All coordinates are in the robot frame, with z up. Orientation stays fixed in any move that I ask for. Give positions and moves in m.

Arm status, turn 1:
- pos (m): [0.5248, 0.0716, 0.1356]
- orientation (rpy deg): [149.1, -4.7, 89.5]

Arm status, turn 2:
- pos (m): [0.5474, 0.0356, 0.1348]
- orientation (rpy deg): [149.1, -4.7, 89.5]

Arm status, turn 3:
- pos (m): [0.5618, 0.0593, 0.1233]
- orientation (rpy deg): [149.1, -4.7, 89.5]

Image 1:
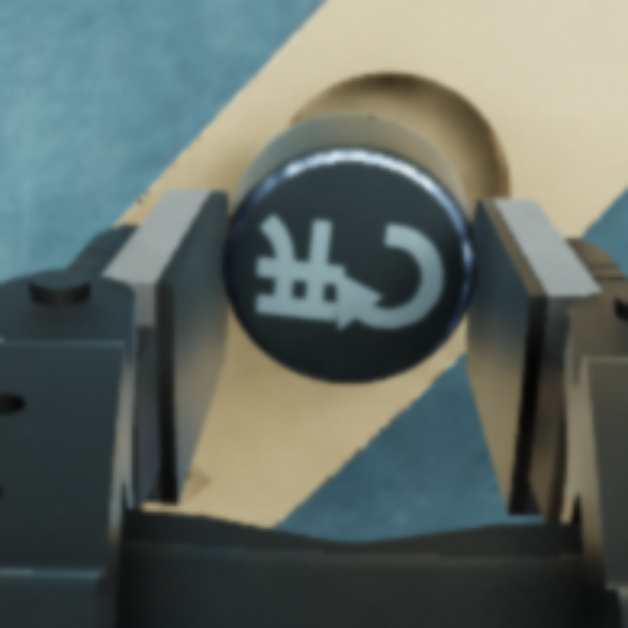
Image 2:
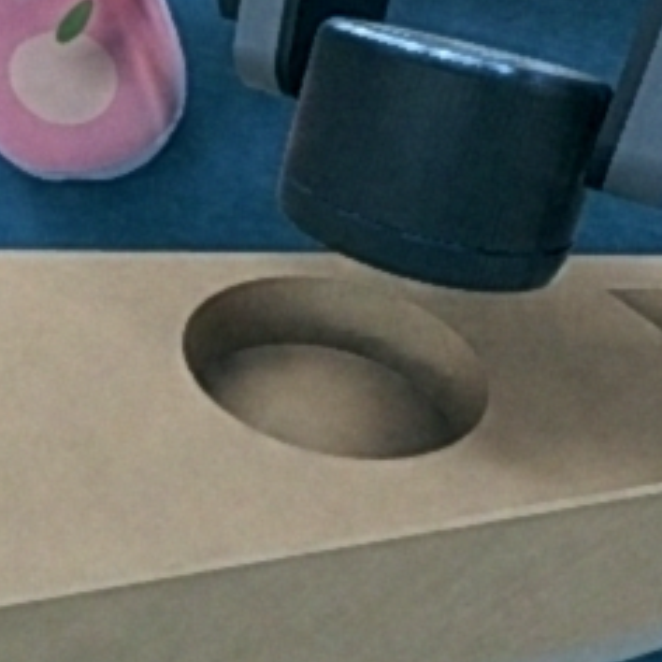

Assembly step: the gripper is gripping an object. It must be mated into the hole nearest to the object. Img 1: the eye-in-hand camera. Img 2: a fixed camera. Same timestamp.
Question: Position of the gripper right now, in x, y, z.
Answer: [0.5618, 0.0593, 0.1233]
